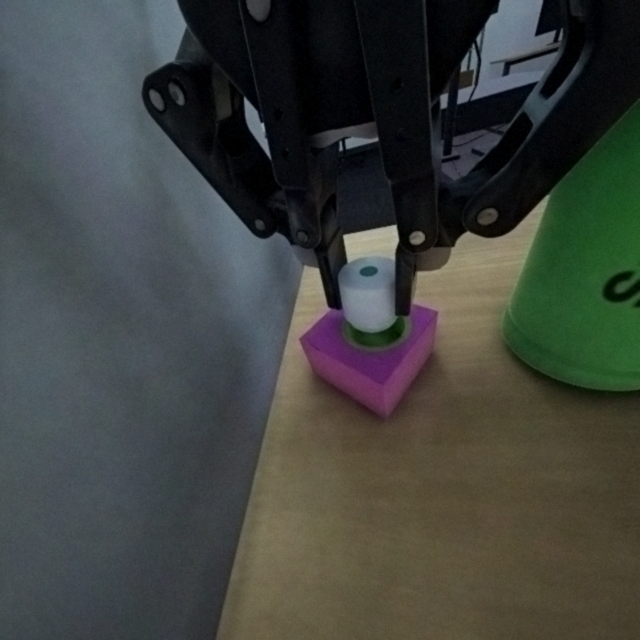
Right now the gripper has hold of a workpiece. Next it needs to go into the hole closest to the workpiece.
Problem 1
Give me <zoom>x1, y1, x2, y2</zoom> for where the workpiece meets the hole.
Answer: <zoom>280, 260, 420, 400</zoom>
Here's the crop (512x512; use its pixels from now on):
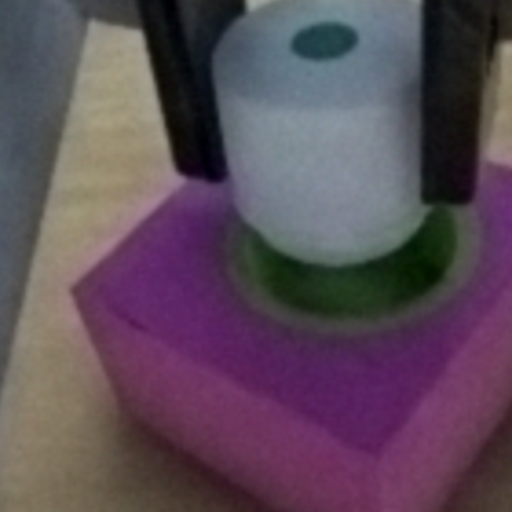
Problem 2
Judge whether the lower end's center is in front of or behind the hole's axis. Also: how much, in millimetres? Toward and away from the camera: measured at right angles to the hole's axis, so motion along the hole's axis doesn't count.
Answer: behind, 2.1 mm
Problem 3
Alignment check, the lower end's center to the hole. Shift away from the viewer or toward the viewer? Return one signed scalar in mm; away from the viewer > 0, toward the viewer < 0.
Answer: -2.1
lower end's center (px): (337, 203)
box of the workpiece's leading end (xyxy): [252, 149, 426, 265]
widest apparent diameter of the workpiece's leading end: 174 px
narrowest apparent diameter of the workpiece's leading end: 116 px
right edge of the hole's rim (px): (456, 224)
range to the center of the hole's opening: 13.7 cm
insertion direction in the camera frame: [0.23, 0.72, 0.66]
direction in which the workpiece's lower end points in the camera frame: [0.21, 0.72, 0.66]
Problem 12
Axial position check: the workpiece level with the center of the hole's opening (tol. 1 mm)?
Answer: no
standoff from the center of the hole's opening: 4.9 mm
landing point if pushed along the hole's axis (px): (340, 226)
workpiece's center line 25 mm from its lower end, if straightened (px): (321, 65)
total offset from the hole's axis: 2.3 mm
